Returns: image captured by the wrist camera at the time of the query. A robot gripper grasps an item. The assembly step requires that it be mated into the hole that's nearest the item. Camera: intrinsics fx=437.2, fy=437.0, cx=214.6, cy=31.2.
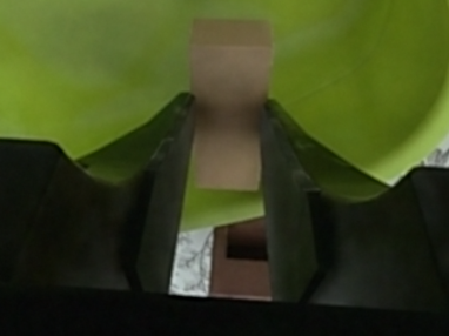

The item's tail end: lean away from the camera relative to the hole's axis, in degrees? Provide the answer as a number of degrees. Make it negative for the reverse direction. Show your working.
If it were straight, the item would be seen about 27° from end-on
It's seen about 34° from end-on
Its tail end leans 34 - 27 = 7° further from the camera, so its leading end points nearer to the camera
Answer: +7

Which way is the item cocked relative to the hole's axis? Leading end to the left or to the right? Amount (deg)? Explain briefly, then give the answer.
Leading end at (227,174)
50 mm back along its center line: (229,89)
If it were straight, that would be at (224,102)
The difference has a component of 5.0 px to the right
At about 2.97 px/mm, that's 5.0 / 2.97 = 1.7 mm
Its tail end leans asin(1.7 / 50) = 2° that way, so its leading end points to the left
Answer: left, 2 deg

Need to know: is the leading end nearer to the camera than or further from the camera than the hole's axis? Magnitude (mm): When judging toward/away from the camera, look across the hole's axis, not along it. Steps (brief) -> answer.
Leading end at (227,174), hole at (251,243)
Gap along the axis ≈ 71.0 mm
Pushed straight in, it lands at (229,238)
Its miss has a component of 4.0 px further from the camera
Scale that way ≈ 1.99 px/mm
Offset = 4.0 / 1.99 = 2.0 mm
Answer: further, 2.0 mm

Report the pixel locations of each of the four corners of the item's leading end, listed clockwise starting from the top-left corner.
(197,158), (257,160), (258,191), (194,188)

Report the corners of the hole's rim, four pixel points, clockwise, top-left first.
(225,225), (277,228), (277,262), (223,258)

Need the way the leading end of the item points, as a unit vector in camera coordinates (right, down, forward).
[0.00, 0.78, 0.62]

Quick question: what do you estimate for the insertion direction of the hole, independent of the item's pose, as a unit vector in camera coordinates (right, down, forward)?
[0.04, 0.71, 0.71]

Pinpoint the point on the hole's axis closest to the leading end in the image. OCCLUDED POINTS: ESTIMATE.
(254,179)
